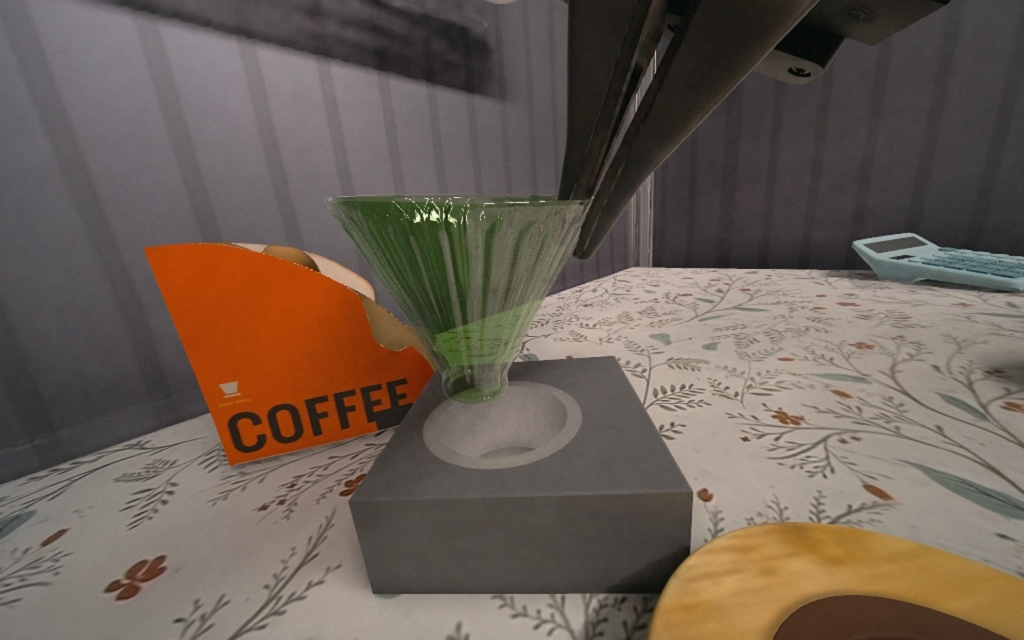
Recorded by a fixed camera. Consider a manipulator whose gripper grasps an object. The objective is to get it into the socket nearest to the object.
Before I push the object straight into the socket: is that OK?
Not yet. Swing the object's top 5 degrees left and 6 degrees away from the camera, pivoting on its leading end. Shift the object 9.6 mm right and 23.3 mm towards the camera. Then push it straight in.
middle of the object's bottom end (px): (475, 386)
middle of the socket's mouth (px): (502, 415)
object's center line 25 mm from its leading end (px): (473, 335)
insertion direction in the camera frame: [0.10, 0.96, 0.27]
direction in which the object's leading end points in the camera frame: [0.00, 0.93, 0.36]
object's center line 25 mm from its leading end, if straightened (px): (468, 334)
